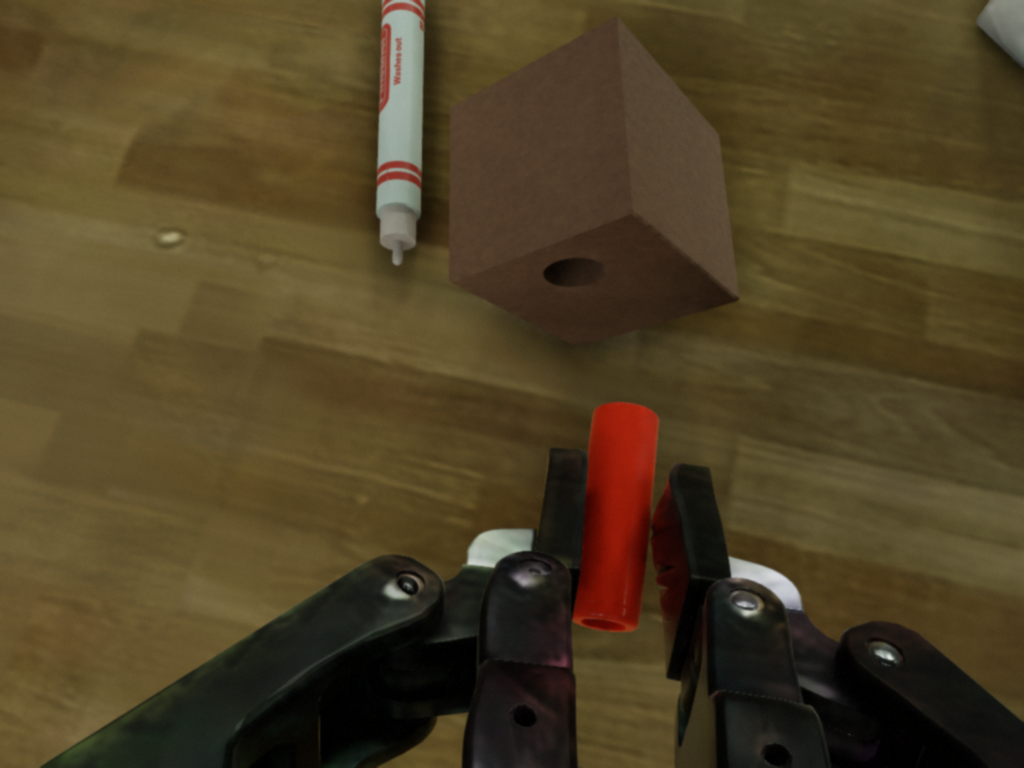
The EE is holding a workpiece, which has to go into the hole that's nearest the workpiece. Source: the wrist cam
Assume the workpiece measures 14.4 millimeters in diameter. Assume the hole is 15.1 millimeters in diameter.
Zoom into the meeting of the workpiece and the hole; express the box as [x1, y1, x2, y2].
[280, 50, 880, 650]
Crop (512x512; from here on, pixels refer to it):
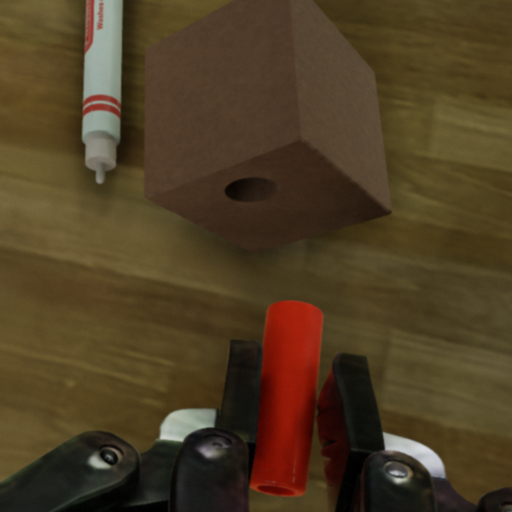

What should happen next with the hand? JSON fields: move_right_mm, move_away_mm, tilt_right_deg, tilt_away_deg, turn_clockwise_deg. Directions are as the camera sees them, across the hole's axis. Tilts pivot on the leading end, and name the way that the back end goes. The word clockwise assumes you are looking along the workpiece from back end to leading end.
{"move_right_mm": -9.6, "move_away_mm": 2.8, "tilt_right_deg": 9, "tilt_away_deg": 10, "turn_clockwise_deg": 0}

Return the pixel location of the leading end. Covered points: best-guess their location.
[295, 313]

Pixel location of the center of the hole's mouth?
[251, 190]

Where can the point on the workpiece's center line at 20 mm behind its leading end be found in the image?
[287, 386]

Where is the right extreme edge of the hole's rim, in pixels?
[278, 188]

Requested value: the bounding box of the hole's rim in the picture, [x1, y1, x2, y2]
[224, 177, 278, 202]

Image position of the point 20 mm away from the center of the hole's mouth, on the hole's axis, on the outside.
[254, 256]

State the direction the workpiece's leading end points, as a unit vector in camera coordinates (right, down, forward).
[0.16, -0.88, 0.45]

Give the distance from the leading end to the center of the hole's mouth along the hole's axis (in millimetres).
37.3

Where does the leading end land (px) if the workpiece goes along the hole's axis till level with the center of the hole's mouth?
[285, 182]
